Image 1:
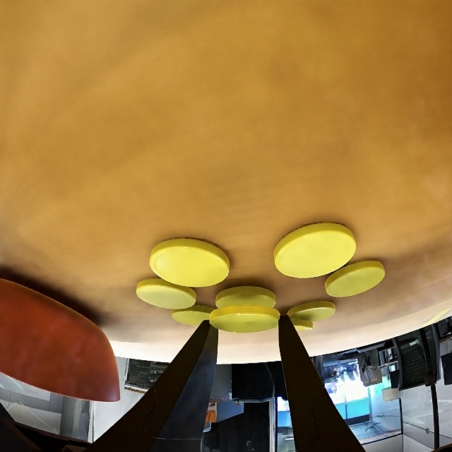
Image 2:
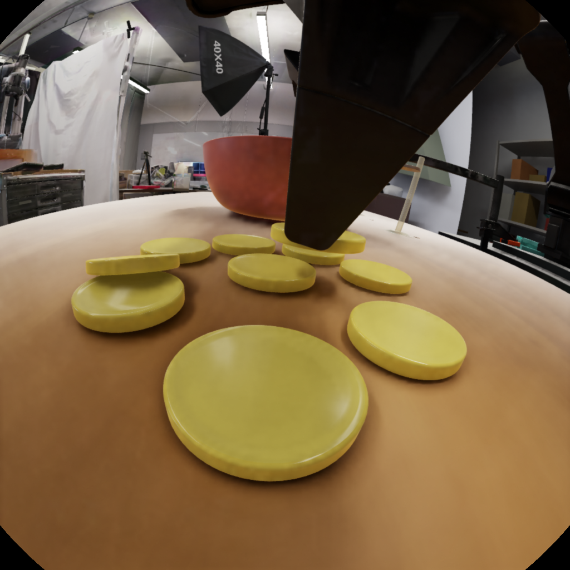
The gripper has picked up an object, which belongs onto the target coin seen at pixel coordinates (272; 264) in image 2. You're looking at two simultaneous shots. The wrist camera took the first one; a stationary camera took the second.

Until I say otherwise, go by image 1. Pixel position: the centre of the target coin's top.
(245, 305)
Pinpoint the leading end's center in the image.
(245, 316)
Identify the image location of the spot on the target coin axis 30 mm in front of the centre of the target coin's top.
(245, 368)
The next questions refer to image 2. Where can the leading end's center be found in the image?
(317, 242)
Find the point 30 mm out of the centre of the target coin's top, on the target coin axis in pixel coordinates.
(283, 169)
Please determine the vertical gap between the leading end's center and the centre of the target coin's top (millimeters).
9.7 mm
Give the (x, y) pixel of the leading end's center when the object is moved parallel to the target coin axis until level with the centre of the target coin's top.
(312, 272)
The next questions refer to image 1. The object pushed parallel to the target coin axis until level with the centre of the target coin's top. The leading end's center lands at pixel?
(244, 294)
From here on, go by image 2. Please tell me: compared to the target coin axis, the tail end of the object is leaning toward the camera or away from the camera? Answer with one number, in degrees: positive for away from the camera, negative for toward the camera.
1
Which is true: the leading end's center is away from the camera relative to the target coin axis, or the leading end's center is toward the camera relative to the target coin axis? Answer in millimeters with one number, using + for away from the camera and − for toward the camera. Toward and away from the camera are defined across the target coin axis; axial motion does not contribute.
-2.5
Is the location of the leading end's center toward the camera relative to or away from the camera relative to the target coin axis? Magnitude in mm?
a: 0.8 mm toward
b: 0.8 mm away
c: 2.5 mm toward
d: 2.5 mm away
c
